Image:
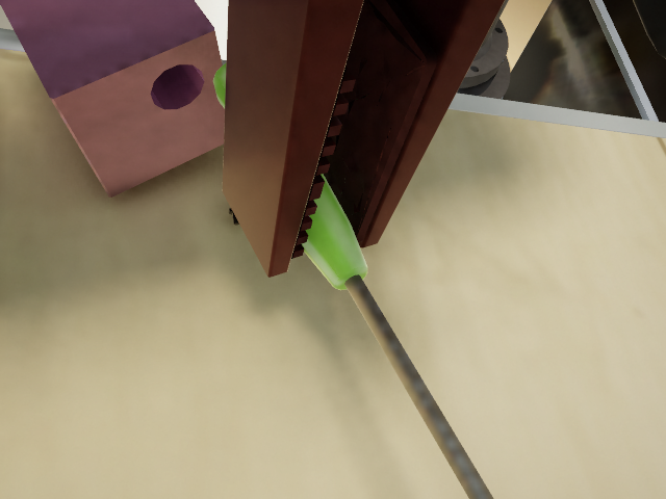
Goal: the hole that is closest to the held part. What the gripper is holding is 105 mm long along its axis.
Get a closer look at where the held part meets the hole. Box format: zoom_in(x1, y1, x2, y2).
zoom_in(150, 0, 360, 210)
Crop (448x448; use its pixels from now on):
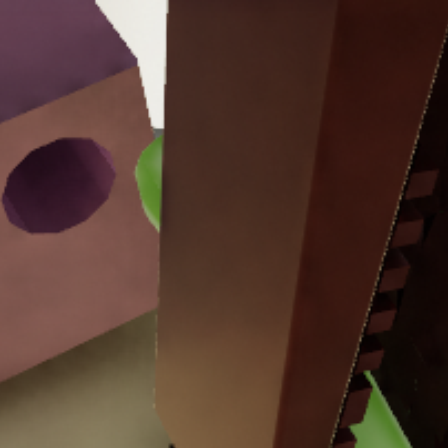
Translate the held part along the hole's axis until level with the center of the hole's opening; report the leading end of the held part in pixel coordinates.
(141, 116)
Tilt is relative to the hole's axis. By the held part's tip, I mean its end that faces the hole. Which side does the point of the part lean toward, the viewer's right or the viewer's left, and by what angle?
The viewer's right, 4°
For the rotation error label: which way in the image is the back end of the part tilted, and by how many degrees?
Left, 4°
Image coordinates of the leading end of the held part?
(174, 161)
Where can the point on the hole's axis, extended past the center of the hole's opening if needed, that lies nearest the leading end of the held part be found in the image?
(90, 233)
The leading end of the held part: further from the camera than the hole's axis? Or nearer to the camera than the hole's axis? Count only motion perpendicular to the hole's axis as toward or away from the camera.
Nearer
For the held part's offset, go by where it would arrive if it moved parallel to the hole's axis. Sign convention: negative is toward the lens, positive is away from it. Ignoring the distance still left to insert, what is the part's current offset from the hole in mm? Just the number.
-1.9
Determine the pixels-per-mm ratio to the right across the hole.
9.5
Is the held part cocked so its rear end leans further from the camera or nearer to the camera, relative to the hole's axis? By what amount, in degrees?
4 degrees nearer
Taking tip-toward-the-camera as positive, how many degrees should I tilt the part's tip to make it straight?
4 degrees
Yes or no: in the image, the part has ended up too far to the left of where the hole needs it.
No
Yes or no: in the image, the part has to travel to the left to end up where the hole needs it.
Yes
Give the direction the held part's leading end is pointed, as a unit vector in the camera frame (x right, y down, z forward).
[-0.45, -0.77, 0.45]
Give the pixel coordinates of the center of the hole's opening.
(59, 187)
